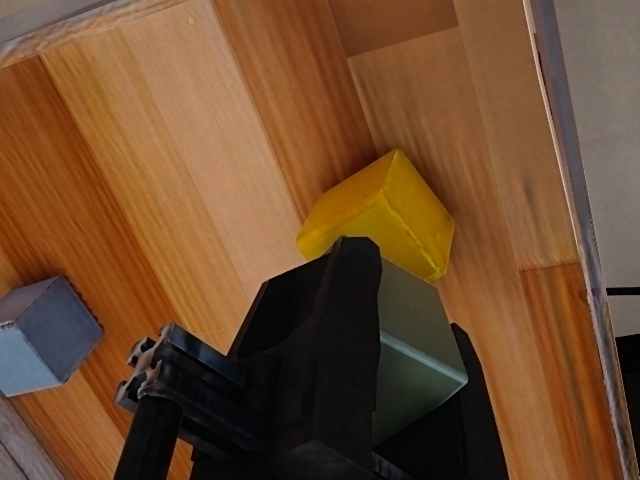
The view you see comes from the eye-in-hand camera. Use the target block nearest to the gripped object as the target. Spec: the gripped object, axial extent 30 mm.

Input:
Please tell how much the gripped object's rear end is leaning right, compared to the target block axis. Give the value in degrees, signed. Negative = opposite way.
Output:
+19

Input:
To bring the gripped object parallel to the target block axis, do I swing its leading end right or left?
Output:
right

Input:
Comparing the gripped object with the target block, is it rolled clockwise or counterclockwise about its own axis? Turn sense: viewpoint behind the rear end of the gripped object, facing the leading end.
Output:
counterclockwise

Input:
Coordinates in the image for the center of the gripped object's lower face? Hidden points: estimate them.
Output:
(352, 300)

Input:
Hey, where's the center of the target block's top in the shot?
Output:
(367, 261)

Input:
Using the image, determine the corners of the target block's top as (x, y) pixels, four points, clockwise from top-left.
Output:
(292, 245), (380, 193), (445, 277), (355, 320)

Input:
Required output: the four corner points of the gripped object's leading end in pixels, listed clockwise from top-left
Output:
(341, 229), (439, 286), (362, 361), (266, 314)

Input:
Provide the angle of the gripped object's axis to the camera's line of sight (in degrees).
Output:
41

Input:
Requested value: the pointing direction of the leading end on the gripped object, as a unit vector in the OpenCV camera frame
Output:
[-0.07, -0.57, 0.82]

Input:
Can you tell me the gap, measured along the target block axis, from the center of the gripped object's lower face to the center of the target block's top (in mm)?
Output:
18.0

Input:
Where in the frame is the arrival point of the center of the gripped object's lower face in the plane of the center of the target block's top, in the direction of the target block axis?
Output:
(367, 259)

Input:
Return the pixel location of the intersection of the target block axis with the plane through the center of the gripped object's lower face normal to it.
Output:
(352, 302)
